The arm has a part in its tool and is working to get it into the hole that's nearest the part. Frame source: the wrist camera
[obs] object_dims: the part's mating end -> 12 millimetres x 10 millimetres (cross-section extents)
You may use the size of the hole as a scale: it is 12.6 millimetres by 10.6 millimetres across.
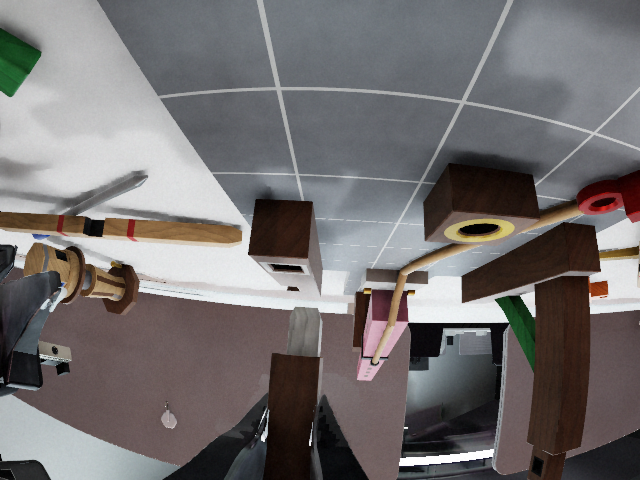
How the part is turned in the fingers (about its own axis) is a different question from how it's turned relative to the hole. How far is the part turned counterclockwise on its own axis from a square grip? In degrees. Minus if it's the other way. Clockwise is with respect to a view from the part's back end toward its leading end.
2.0
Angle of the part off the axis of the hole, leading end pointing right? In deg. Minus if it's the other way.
0.2
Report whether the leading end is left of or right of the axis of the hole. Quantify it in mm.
8.7 mm right
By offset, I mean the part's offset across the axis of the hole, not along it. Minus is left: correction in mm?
-8.7 mm
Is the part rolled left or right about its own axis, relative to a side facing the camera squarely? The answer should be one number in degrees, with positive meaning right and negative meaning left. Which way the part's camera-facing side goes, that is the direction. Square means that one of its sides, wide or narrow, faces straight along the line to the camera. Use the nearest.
-6.3
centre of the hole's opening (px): (285, 268)
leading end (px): (307, 309)
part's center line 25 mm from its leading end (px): (302, 381)
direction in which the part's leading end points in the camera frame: [0.07, -0.93, 0.35]
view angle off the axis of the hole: 79.5°
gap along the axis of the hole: 13.1 mm
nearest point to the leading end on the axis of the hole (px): (282, 306)
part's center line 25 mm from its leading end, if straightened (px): (302, 381)
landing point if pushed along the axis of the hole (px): (310, 271)
